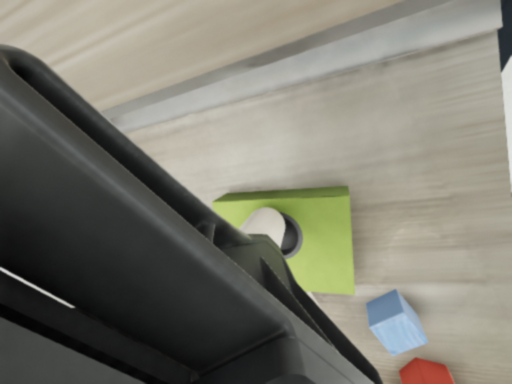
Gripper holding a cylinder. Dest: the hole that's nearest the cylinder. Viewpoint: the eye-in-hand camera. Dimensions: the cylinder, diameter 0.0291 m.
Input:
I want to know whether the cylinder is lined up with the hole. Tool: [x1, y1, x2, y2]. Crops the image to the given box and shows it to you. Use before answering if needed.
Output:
[220, 160, 330, 270]
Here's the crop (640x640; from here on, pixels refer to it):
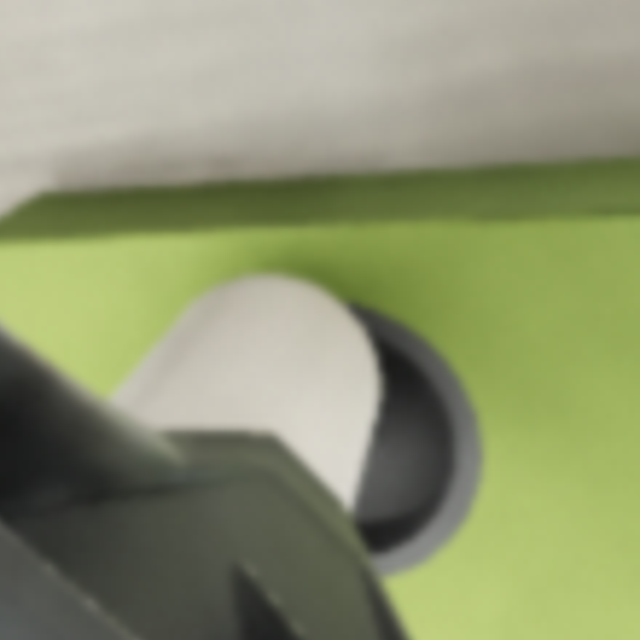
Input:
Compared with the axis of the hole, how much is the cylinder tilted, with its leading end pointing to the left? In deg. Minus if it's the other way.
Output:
7
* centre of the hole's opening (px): (330, 443)
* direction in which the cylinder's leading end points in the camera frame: [0.19, -0.16, 0.97]
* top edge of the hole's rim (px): (332, 325)
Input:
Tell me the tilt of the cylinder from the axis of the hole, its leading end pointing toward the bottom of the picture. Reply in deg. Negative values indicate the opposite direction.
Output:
5
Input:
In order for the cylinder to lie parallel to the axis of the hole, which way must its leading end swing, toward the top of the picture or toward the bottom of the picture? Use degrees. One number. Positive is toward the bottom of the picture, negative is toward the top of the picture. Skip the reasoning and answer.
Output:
-5
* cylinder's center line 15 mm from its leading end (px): (250, 417)
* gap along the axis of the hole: 3.5 mm
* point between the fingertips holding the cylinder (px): (150, 564)
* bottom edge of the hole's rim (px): (327, 557)
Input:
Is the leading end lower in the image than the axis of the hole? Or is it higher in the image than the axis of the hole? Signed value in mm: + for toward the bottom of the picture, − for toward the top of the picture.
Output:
-9.3
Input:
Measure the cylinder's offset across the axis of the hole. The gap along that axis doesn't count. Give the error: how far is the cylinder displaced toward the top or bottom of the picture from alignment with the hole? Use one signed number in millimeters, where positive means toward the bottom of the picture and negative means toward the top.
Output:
-9.3 mm
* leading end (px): (269, 381)
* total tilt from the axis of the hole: 8°
